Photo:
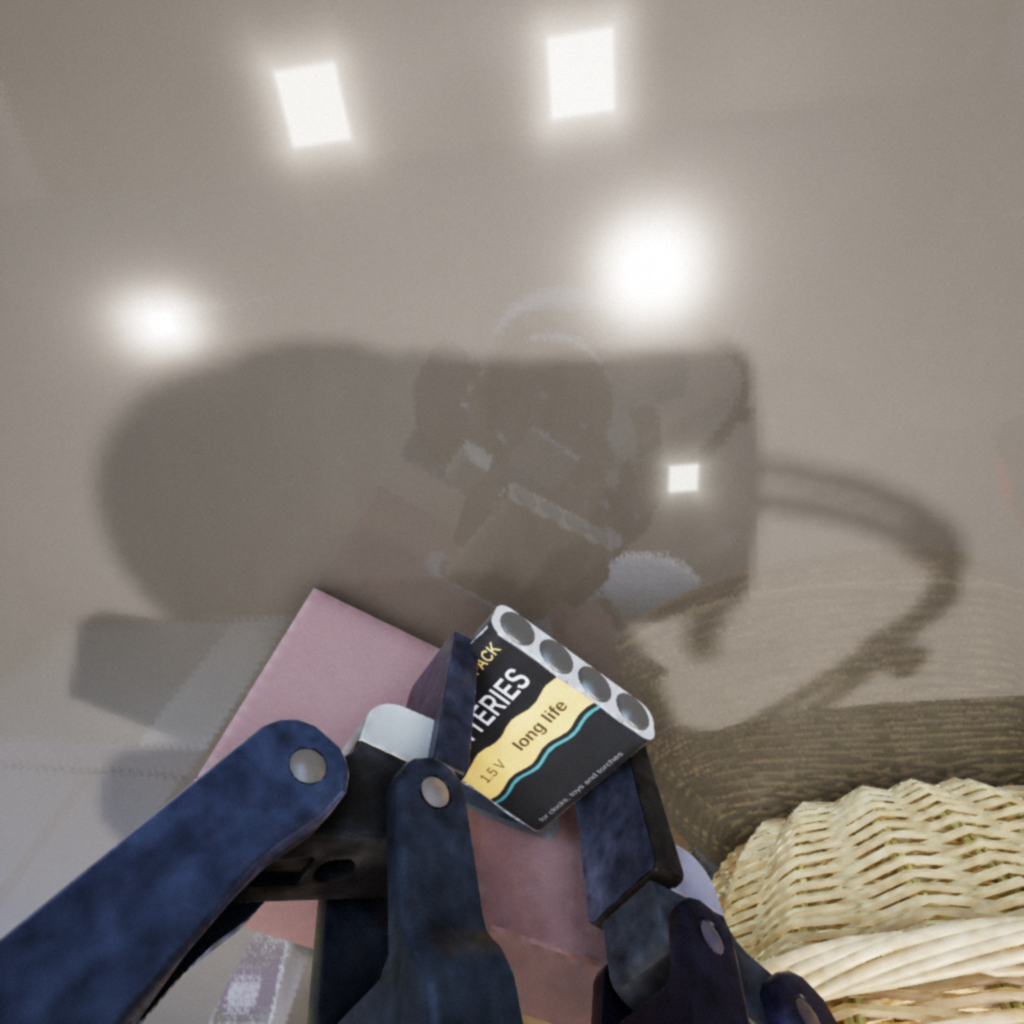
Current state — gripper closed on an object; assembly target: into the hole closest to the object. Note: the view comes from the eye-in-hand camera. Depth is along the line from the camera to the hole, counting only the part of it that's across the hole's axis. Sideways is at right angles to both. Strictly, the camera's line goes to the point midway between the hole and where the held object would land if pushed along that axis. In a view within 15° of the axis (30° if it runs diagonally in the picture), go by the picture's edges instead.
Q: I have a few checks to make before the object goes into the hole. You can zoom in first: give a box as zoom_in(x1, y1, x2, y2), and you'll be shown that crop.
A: zoom_in(310, 620, 610, 920)
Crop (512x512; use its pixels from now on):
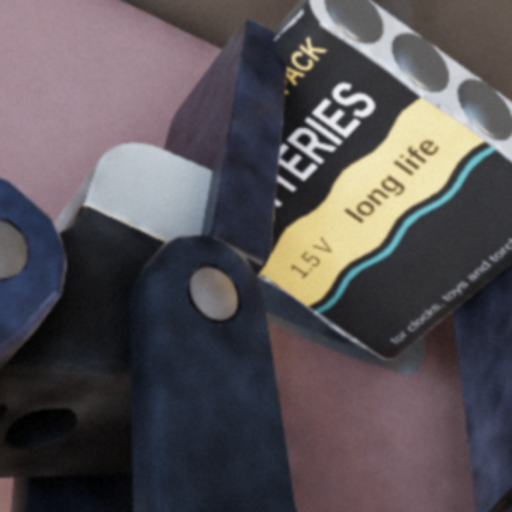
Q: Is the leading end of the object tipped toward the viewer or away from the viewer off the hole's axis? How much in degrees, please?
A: toward, 2°
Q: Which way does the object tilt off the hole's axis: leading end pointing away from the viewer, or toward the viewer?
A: toward
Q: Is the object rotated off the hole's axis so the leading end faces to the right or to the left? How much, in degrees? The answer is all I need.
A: left, 1°
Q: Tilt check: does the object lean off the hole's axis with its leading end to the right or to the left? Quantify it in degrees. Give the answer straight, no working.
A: left, 1°
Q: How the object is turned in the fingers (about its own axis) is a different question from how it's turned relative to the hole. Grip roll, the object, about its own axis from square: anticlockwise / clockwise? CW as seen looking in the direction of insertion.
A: clockwise
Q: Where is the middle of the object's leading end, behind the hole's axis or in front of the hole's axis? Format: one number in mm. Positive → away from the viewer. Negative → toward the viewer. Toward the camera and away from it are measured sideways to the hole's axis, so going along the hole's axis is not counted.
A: 1.7
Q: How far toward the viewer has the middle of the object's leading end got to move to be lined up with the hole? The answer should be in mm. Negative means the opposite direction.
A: 1.7
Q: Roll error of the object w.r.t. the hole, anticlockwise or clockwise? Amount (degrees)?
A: clockwise, 12°
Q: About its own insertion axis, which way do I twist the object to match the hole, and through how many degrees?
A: Counterclockwise, through 12 degrees.
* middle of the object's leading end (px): [280, 257]
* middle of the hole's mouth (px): [267, 271]
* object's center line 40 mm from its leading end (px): [442, 97]
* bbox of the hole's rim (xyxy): [118, 177, 394, 364]
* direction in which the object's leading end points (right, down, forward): [-0.56, 0.73, 0.39]
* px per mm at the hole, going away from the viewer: 5.5
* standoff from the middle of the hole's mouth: 1.9 mm
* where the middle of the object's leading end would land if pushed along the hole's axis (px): [273, 264]
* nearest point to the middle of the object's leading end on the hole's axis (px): [274, 264]
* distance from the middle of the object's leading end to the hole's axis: 1.7 mm
